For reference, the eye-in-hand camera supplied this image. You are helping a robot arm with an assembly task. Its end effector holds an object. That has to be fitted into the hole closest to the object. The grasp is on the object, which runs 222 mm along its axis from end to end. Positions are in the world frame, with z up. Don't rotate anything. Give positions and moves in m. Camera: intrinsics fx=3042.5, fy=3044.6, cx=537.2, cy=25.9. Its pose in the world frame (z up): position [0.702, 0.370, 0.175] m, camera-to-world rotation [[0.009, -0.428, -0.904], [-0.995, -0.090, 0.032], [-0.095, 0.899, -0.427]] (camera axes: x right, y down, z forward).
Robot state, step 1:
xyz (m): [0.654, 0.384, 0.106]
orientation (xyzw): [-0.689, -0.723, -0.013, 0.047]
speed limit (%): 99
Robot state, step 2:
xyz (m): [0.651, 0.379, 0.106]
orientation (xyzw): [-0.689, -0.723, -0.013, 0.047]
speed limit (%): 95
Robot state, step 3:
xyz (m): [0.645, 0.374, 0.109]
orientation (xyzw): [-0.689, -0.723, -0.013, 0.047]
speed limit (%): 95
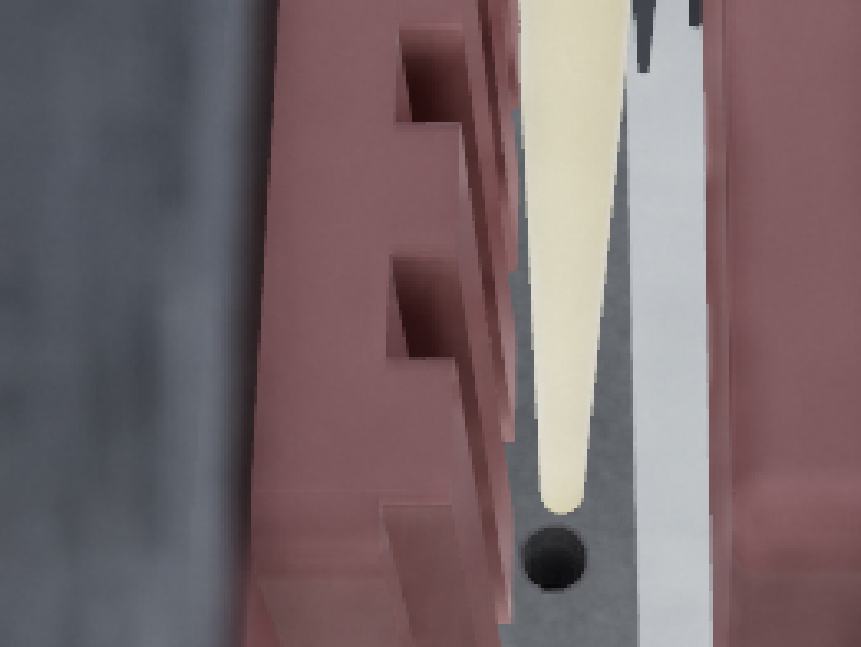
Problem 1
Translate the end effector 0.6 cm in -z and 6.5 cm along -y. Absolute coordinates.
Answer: [0.645, 0.309, 0.103]
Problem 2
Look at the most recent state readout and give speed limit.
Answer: 95%
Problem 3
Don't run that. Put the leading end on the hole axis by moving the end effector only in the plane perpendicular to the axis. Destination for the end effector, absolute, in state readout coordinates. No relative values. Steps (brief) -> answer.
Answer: Now at [0.645, 0.374, 0.109]
Move by [0.000, 0.000, 0.002]
x: 0.645 + 0.000 = 0.645
y: 0.374 + 0.000 = 0.374
z: 0.109 + 0.002 = 0.111
Answer: [0.645, 0.374, 0.111]
